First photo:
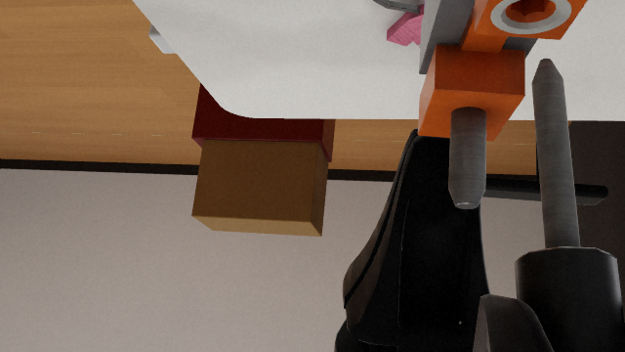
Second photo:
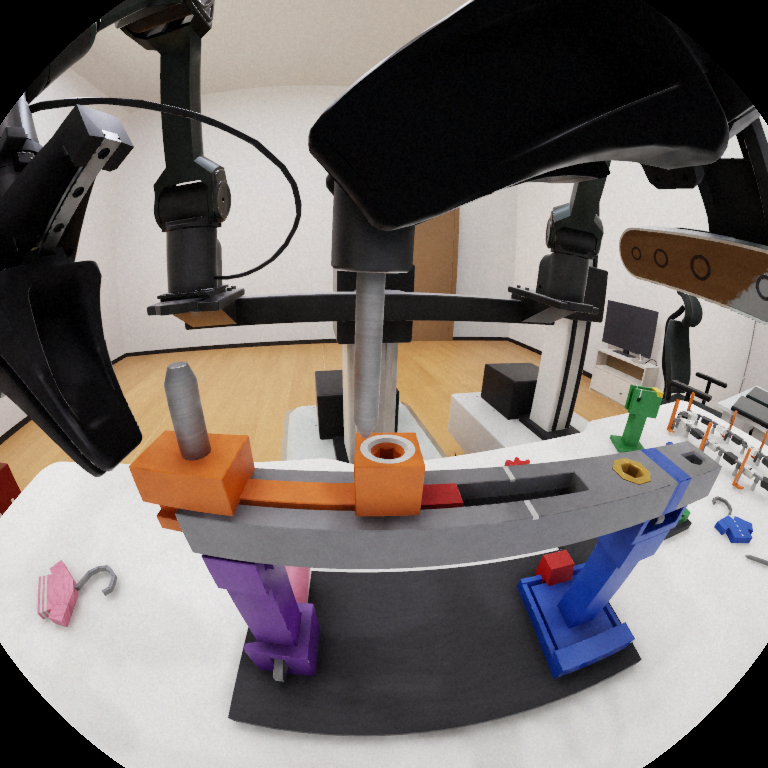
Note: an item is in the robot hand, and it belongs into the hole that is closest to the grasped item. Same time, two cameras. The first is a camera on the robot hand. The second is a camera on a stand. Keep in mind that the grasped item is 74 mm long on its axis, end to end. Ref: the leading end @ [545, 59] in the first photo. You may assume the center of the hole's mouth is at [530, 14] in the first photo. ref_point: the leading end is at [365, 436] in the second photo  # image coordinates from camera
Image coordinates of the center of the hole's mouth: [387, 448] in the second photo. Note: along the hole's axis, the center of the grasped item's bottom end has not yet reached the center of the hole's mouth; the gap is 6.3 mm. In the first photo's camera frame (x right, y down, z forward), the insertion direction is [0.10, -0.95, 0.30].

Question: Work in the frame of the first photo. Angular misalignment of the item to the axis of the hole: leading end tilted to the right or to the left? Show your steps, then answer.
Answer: Leading end at [545, 59]
50 mm back along its center line: [568, 311]
If it were straight, that would be at [549, 310]
The difference has a component of 19.3 px to the right
At about 6.06 px/mm, that's 19.3 / 6.06 = 3.2 mm
Its tail end leans asin(3.2 / 50) = 4° that way, so its leading end points to the left
=> Left
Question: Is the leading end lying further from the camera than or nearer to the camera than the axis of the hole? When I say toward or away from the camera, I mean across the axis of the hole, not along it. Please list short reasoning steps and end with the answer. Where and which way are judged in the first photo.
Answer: The first photo: leading end at [545, 59], hole at [530, 14]
The second photo: leading end at [365, 436], hole at [387, 448]
Let g be the gap along the axis, d the offset away from the first photo's camera, and s the offset to the right in the first photo
s ≈ 2.7 mm
In the first photo it looks 9.2 mm out along the axis: 0.85 g + 0.53 d - 0.01 s = 9.2
In the second photo it looks -5.7 mm across the axis (right is positive): -0.92 d + 0.38 s = -5.7
Solving: g = 6.3 mm, d = 7.3 mm
=> Further
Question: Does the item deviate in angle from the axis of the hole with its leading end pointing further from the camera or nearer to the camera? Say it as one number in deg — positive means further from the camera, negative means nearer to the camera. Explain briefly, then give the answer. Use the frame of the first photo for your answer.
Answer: If it were straight, the item would be seen about 62° from end-on
It's seen about 62° from end-on
Its tail end leans 62 - 62 = 0°
=> 0
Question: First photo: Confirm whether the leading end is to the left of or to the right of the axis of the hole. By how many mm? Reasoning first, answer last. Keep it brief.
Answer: Leading end at [545, 59], hole at [530, 14]
Gap along the axis ≈ 6.3 mm
Pushed straight in, it lands at [544, 32]
Its miss has a component of 14.5 px to the right
Scale that way ≈ 5.31 px/mm
Offset = 14.5 / 5.31 = 2.7 mm
=> Right, 2.7 mm
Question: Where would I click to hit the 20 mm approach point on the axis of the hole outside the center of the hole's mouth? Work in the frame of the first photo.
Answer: [531, 107]
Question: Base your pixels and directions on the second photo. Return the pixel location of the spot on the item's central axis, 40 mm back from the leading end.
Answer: [371, 270]
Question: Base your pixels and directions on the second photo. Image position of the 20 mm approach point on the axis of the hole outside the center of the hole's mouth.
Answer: [390, 378]
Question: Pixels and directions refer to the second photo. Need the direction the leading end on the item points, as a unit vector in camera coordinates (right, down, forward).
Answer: [-0.05, 0.91, 0.40]
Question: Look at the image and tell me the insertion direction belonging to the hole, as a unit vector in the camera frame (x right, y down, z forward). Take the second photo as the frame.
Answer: [-0.03, 0.94, 0.35]
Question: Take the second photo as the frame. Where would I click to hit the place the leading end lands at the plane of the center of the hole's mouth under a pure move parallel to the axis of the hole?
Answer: [365, 457]
